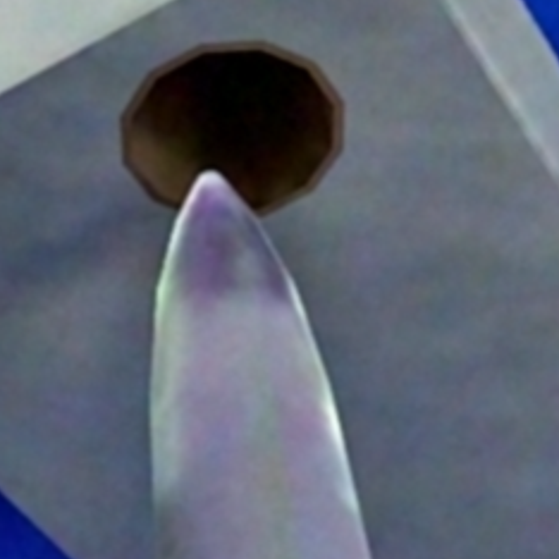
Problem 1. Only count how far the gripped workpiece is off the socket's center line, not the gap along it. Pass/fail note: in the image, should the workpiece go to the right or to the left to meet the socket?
To the right
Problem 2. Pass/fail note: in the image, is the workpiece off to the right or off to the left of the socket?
Off to the left
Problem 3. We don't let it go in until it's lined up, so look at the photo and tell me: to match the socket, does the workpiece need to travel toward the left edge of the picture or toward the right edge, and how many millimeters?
Toward the right edge, 2.4 mm
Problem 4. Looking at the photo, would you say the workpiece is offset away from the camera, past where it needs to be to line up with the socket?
Yes
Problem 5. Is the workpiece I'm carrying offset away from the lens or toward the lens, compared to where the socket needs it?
It's offset away from the lens.
